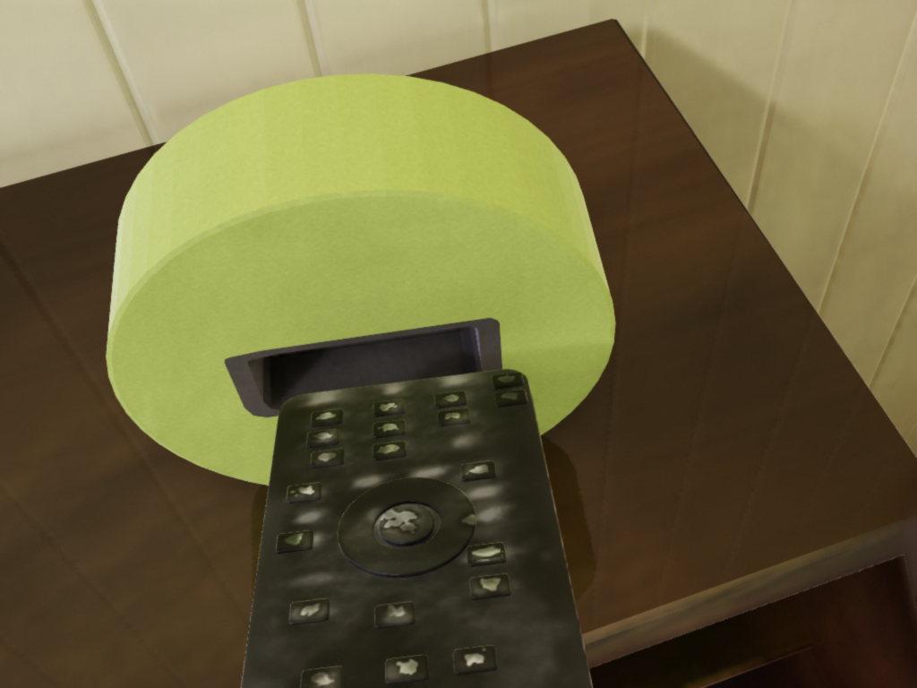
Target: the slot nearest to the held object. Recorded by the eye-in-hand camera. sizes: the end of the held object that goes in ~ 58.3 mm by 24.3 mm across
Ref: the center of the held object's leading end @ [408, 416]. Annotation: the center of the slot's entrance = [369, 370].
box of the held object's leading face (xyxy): [288, 364, 524, 466]
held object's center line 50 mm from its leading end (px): [414, 568]
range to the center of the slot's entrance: 27.7 cm
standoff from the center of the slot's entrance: 25.9 mm
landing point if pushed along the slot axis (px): [398, 331]

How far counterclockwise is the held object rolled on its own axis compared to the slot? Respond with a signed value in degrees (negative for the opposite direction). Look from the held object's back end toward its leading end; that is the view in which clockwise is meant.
0

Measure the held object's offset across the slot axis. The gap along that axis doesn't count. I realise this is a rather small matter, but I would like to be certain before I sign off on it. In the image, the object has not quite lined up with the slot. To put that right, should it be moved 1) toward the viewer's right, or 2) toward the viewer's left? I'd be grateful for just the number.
2

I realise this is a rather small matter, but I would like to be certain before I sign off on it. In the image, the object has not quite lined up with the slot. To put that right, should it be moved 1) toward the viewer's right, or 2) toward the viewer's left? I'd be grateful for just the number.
2

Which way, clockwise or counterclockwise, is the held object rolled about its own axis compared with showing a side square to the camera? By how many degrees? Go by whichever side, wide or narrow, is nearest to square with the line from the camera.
counterclockwise, 6°

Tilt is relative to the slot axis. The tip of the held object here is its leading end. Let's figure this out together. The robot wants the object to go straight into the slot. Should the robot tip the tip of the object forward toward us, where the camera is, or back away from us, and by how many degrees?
Forward toward us, 21 degrees.

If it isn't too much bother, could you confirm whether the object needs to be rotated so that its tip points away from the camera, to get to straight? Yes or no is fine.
No

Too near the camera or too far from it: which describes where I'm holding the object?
Too near the camera.

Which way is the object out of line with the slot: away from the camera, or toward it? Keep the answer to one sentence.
It is out of line toward the camera.

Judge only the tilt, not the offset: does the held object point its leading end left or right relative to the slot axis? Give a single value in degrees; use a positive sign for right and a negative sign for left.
+3
